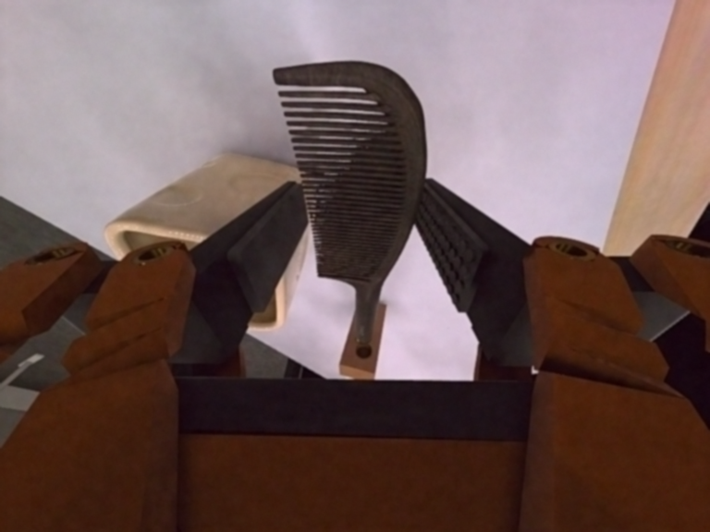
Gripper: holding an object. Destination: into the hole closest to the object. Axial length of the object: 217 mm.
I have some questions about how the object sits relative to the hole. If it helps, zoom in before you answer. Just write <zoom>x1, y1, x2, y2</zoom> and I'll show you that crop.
<zoom>330, 270, 430, 370</zoom>
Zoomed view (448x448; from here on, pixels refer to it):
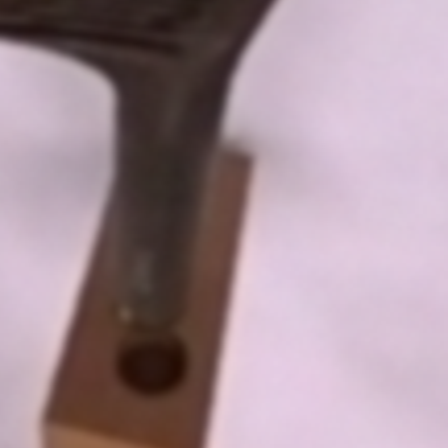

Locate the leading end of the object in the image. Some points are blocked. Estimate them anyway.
[149, 299]

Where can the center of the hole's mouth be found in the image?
[151, 359]

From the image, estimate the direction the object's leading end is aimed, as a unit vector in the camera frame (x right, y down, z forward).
[-0.01, 0.64, 0.77]

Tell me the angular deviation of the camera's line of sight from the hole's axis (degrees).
25

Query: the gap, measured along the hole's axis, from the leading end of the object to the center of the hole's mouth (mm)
26

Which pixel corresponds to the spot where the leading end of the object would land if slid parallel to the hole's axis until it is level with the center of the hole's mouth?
[146, 348]

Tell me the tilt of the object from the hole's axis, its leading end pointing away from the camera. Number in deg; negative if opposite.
7

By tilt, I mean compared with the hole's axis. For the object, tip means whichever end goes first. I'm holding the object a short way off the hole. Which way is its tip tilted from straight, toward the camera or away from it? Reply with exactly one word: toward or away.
away

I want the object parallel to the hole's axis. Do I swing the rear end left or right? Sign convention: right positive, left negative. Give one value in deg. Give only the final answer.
-1

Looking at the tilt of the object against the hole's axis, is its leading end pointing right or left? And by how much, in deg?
1 degree left
